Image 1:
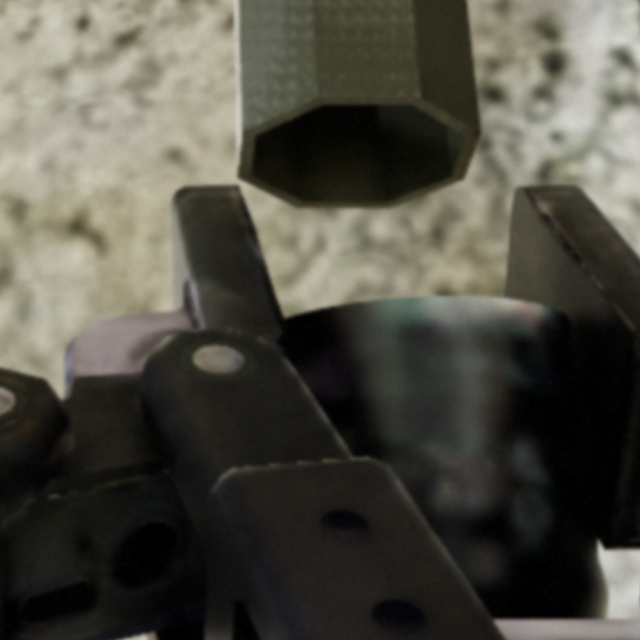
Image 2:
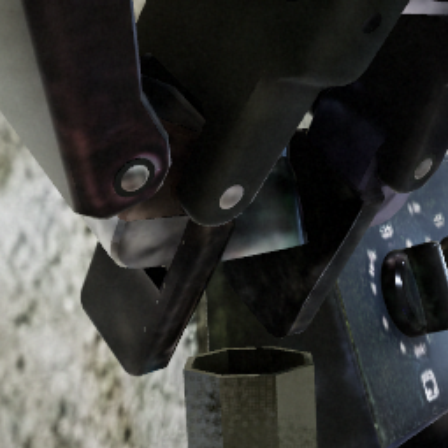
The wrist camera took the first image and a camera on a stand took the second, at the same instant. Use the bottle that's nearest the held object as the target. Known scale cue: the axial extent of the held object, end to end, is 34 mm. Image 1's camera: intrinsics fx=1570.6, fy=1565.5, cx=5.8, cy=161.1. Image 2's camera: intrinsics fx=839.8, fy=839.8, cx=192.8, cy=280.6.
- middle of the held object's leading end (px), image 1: (405, 337)
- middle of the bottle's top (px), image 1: (355, 156)
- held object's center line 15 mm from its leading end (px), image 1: (421, 490)
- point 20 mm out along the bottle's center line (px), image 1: (367, 334)
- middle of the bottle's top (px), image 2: (248, 360)
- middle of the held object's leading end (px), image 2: (224, 258)
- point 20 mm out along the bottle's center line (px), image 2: (243, 255)
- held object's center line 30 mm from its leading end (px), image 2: (193, 95)
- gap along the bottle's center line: 19.9 mm
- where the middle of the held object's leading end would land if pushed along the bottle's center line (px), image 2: (229, 364)
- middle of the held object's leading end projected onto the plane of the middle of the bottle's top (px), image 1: (392, 161)
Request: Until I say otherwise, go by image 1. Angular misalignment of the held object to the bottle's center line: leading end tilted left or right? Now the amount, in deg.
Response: left, 1.5°
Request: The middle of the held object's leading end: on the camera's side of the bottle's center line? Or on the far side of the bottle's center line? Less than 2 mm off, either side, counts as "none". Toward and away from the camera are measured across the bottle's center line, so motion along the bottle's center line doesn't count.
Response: none
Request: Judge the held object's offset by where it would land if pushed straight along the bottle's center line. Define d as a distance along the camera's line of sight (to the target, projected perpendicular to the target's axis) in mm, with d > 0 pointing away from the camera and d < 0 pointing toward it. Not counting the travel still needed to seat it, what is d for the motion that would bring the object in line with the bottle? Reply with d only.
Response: -1.5
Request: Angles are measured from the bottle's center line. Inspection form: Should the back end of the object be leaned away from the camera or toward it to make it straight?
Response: The back end should be leaned 8.7° toward the camera.
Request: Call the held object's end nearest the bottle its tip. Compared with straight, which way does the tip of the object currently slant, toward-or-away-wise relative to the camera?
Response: Toward the camera
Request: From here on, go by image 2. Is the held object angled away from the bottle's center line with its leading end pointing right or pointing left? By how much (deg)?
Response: right, 7.7°
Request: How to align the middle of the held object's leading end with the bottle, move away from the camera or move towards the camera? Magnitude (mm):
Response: away, 2.0 mm
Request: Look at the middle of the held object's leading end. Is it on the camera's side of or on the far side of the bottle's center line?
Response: camera's side
